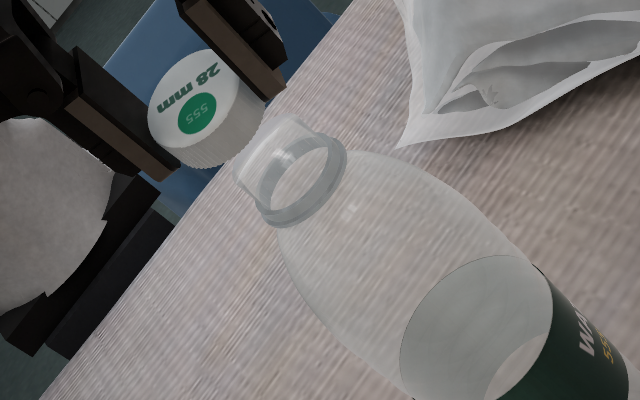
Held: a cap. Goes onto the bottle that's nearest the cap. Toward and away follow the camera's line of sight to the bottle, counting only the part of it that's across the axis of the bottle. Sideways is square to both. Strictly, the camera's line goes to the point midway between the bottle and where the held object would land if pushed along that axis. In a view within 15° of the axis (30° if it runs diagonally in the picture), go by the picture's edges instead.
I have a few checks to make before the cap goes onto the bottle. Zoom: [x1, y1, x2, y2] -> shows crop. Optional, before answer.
[80, 20, 320, 260]
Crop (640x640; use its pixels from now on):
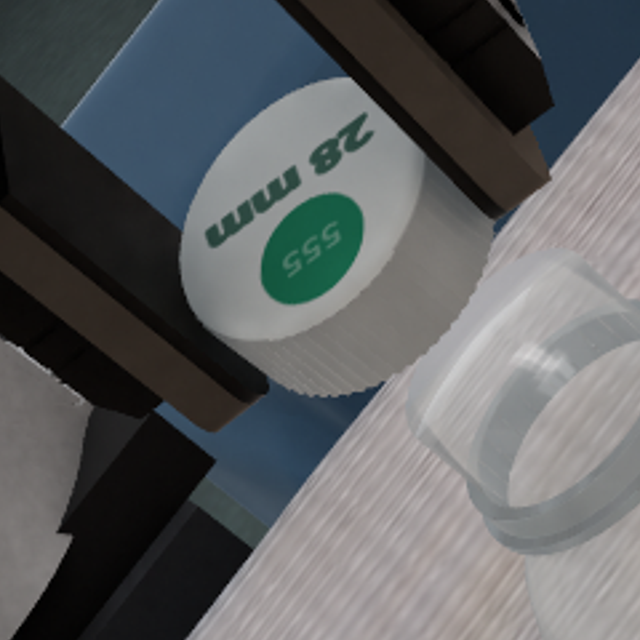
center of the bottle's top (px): [496, 345]
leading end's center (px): [371, 264]
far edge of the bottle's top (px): [454, 308]
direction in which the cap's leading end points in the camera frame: [0.50, 0.42, 0.75]
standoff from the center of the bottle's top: 17 mm
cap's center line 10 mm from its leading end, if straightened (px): [303, 203]
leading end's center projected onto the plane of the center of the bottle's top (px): [481, 363]
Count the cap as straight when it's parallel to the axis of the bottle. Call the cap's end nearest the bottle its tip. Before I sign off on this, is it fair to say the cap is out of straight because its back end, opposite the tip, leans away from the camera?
No
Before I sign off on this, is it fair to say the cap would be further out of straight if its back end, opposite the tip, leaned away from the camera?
No
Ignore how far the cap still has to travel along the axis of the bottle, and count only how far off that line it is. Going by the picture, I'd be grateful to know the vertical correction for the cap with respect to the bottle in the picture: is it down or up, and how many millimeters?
Up, 2 mm
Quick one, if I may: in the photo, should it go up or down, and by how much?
Up, 2 mm
